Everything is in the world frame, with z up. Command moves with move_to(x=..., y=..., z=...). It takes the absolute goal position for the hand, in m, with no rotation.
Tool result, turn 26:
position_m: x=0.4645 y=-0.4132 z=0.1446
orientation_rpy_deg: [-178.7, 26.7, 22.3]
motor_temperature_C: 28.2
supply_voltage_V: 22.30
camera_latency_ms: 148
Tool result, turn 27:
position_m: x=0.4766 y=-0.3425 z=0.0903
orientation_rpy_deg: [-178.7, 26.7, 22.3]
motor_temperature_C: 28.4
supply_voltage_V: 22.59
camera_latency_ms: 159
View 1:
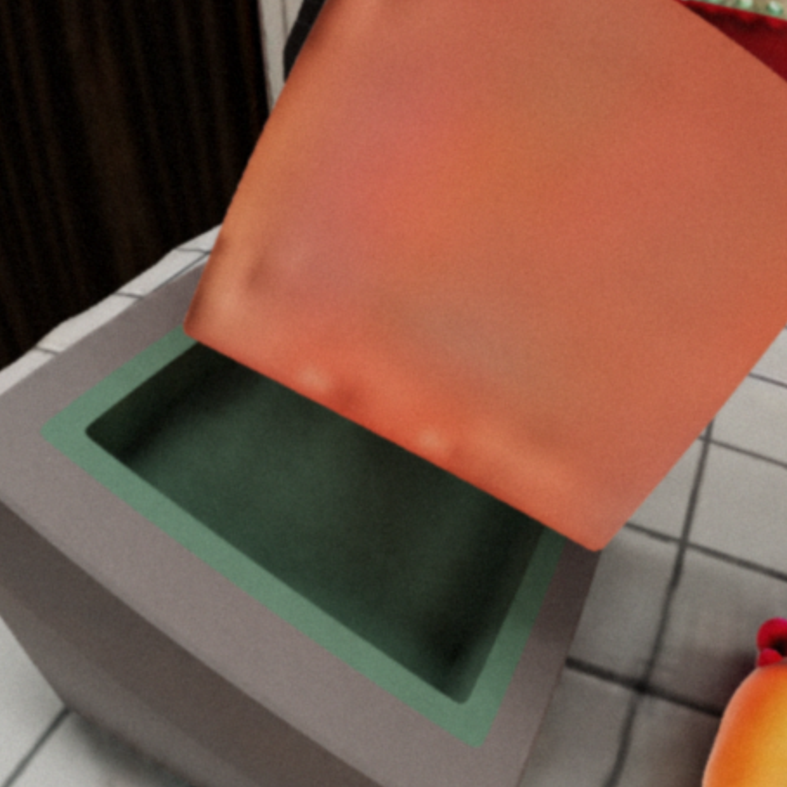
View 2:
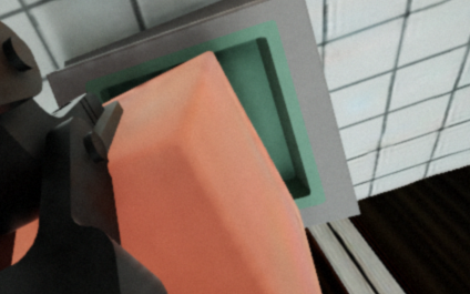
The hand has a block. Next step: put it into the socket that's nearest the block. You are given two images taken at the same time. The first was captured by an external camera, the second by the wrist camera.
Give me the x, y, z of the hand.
x=0.4766 y=-0.3425 z=0.0903

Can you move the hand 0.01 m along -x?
move_to(x=0.4666, y=-0.3425, z=0.0903)
